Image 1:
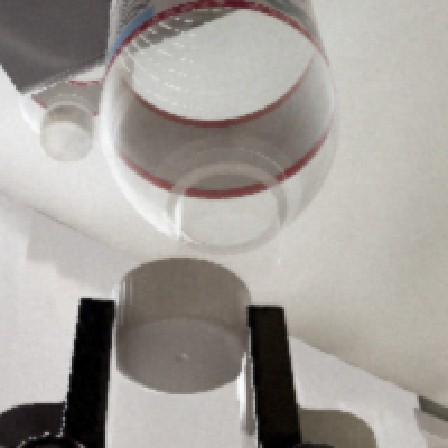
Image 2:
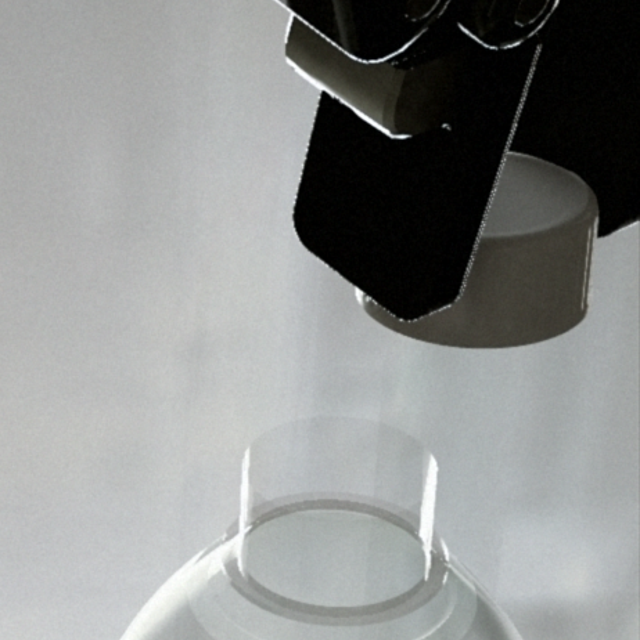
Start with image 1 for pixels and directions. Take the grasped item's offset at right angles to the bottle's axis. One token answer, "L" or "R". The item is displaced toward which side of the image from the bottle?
L
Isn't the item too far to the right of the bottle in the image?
No
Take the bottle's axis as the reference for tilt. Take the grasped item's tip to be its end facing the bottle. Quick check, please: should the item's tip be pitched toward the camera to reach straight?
No
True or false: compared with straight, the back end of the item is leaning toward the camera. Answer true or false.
false
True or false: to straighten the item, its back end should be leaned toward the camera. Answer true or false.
true
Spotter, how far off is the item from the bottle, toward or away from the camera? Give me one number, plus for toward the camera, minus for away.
+9.5 mm
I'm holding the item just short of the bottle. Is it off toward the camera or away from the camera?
It's off toward the camera.
